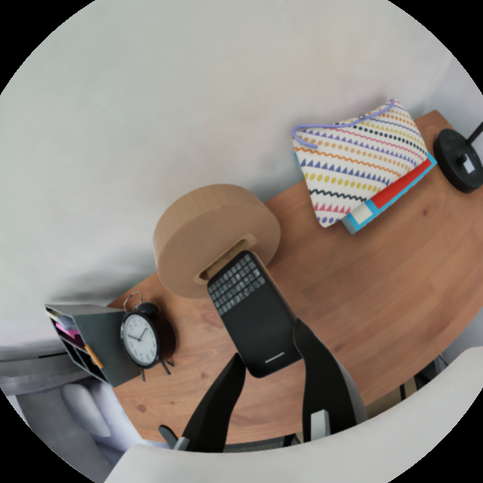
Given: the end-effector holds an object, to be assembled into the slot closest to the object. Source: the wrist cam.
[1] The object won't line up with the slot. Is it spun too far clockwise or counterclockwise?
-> It's spun 10° too far counterclockwise.
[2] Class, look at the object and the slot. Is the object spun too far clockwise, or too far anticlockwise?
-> anticlockwise
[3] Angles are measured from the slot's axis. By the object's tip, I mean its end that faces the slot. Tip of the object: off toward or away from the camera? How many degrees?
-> Toward, 8°
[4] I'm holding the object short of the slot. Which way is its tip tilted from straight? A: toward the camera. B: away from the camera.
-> A
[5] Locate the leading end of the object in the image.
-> (227, 266)
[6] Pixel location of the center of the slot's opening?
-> (224, 260)
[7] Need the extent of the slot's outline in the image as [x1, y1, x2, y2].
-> [198, 239, 250, 280]
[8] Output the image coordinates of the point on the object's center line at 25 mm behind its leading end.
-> (239, 289)
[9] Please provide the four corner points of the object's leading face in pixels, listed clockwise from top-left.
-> (205, 281), (242, 248), (250, 250), (214, 282)
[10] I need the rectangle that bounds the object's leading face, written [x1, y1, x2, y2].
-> [205, 248, 250, 282]
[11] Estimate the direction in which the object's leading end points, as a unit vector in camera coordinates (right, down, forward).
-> [-0.46, -0.73, 0.51]
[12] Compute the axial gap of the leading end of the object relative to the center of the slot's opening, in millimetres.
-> 9
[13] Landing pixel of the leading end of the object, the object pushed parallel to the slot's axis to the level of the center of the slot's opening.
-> (223, 259)
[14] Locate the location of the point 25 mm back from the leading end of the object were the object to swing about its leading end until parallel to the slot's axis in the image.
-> (239, 288)
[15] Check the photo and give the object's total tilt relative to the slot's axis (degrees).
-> 8
